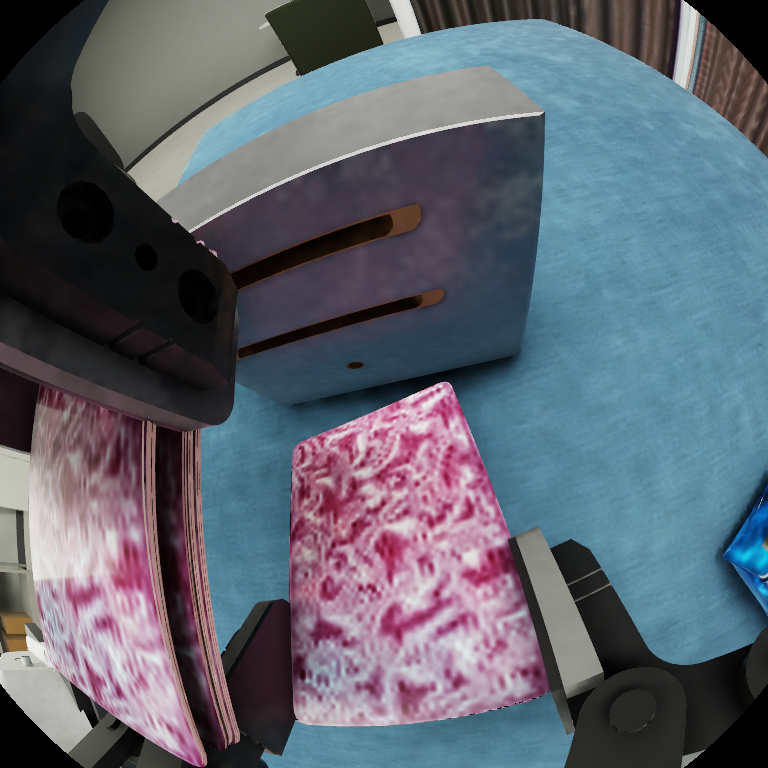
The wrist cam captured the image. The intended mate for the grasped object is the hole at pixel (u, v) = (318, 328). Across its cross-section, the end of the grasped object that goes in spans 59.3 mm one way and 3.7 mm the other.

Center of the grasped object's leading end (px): [365, 418]
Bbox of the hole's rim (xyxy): [236, 295, 421, 358]
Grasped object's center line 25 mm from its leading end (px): [373, 483]
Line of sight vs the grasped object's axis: 46°
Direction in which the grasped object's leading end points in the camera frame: [-0.13, -0.65, 0.75]
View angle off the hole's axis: 58°
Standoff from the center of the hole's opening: 21.1 mm
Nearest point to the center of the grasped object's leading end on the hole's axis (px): [321, 398]
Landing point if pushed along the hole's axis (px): [359, 359]
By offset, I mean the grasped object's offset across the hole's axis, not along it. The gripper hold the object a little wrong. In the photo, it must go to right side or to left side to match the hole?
Left side
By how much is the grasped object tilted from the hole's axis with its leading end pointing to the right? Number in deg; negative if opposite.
1
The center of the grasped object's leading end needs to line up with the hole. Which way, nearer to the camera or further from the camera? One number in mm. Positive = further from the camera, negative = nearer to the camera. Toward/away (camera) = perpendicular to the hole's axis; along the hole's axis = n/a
-22.1
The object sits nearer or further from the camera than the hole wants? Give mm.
Further, 22.1 mm.
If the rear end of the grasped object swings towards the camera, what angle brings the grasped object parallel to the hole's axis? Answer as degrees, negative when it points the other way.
-28
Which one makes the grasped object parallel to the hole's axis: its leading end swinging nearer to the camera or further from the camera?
Nearer
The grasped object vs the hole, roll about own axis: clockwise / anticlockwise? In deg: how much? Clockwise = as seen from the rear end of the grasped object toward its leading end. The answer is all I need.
Anticlockwise, 4°
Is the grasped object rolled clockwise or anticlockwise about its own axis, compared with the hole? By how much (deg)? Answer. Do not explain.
Anticlockwise, 4°
